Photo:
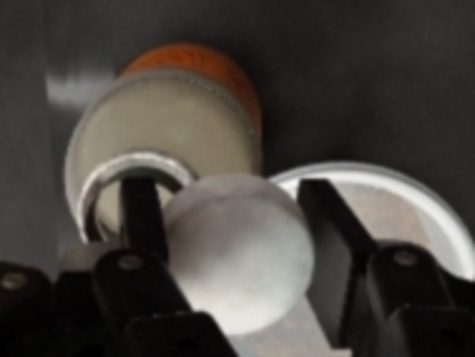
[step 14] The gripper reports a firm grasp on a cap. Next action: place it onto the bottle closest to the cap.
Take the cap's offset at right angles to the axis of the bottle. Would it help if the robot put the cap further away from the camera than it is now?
Yes

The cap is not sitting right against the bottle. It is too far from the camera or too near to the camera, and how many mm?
Too near to the camera, by 11.1 mm.

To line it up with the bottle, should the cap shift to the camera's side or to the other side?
the other side

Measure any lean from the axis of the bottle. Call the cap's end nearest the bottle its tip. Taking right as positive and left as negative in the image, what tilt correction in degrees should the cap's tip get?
12°

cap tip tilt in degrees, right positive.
-12

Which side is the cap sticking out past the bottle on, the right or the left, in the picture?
right

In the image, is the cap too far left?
No

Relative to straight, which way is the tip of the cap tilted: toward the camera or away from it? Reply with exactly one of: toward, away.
toward

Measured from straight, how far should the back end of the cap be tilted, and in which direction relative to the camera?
8°, toward the camera
